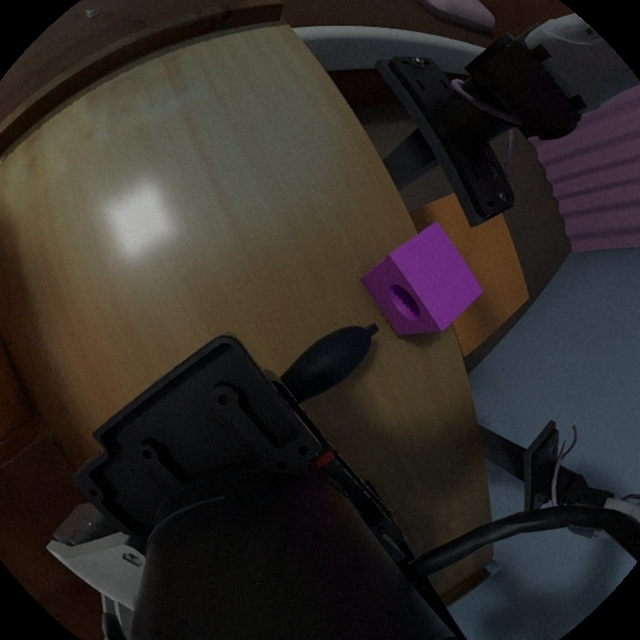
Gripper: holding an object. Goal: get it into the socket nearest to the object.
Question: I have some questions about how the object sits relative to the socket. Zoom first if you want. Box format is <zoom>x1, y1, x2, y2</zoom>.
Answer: <zoom>260, 280, 450, 470</zoom>
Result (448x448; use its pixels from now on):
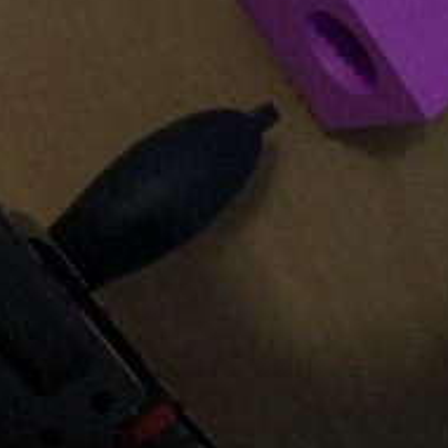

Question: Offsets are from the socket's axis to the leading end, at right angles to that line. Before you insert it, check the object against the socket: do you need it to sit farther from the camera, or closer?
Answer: Farther

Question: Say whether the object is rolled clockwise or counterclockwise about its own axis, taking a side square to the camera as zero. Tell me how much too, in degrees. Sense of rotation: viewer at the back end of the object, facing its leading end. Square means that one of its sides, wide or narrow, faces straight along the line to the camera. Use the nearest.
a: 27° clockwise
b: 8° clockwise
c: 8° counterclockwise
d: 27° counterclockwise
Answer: b

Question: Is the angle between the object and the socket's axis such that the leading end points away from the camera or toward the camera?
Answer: Away

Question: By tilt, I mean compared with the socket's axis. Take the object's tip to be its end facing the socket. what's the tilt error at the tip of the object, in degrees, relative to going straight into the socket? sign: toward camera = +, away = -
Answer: -3°

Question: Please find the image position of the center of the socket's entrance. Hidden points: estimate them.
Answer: (340, 54)

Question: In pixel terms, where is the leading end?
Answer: (274, 107)

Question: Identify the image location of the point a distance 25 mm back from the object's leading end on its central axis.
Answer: (199, 165)

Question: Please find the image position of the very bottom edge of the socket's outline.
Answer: (372, 96)

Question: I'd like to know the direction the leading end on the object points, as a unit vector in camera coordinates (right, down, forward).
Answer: [0.80, -0.57, 0.20]

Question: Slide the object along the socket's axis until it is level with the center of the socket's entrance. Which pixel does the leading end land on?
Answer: (345, 50)

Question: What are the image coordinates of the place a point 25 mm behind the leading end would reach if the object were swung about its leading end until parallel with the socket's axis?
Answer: (198, 166)
